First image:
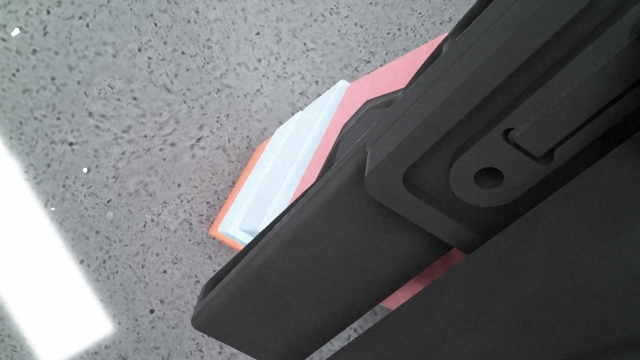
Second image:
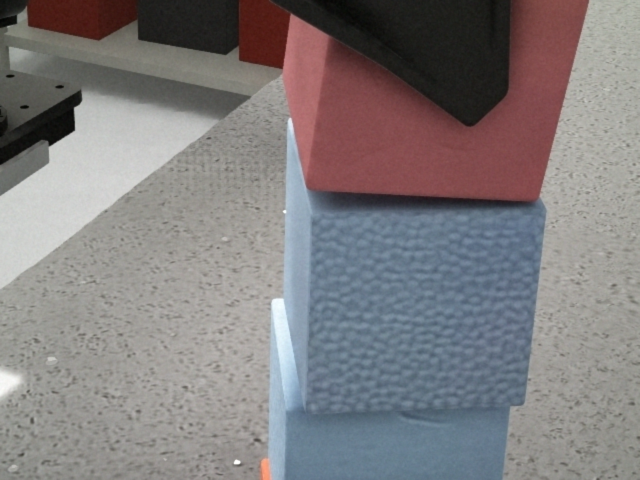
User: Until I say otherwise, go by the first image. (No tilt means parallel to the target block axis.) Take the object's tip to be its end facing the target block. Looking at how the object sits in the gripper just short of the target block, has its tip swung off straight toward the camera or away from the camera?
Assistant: Its tip has swung 9° toward the camera.

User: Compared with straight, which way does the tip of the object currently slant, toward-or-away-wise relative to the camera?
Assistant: Toward the camera

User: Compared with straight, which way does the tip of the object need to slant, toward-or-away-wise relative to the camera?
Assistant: Away from the camera

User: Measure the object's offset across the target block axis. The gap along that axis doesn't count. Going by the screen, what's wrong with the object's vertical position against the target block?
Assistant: It's low

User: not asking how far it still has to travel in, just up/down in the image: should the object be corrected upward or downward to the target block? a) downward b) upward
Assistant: b

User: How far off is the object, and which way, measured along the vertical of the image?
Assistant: 2 mm toward the bottom
